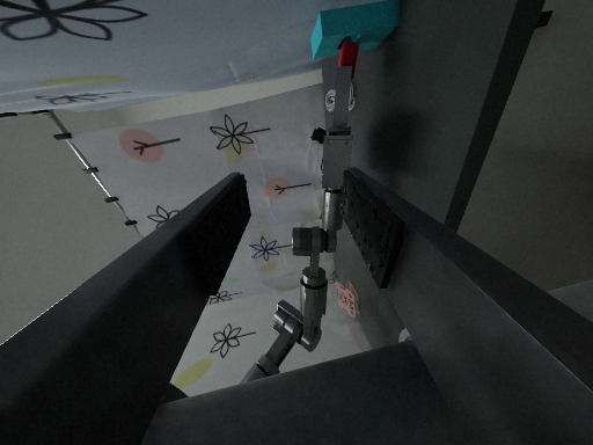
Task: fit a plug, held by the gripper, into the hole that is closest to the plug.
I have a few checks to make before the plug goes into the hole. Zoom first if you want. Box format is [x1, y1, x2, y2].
[300, 0, 420, 120]
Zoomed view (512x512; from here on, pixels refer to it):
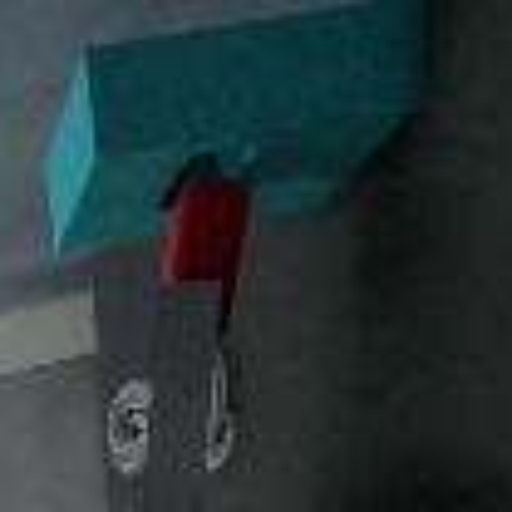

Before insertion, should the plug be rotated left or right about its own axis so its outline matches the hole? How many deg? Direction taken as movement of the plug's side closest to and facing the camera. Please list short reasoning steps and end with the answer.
Across its leading end, its midline runs from (178, 194) to (242, 201)
Matched to the hole, that would run from (179, 192) to (241, 203)
So it's rolled about 8° left
Answer: 8° right

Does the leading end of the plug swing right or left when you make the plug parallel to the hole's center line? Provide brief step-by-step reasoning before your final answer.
Leading end at (210, 198)
20 mm back along its center line: (200, 263)
If it were straight, that would be at (214, 261)
The difference has a component of 14.5 px left
At about 2.74 px/mm, that's 14.5 / 2.74 = 5.3 mm
Its back end leans asin(5.3 / 20) = 15° that way, so its leading end points right
Answer: left

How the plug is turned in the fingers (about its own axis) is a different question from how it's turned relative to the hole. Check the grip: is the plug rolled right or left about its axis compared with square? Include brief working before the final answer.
Across its leading end, its midline runs from (178, 194) to (242, 201)
Square in the fingers, that would run from (177, 198) to (243, 198)
So it's rolled about 12° right
Answer: right
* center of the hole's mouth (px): (204, 179)
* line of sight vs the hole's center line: 70°
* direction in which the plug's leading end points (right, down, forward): [0.08, -0.91, -0.41]
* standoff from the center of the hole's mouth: 6.4 mm
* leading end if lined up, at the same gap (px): (206, 200)
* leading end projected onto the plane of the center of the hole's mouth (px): (209, 177)
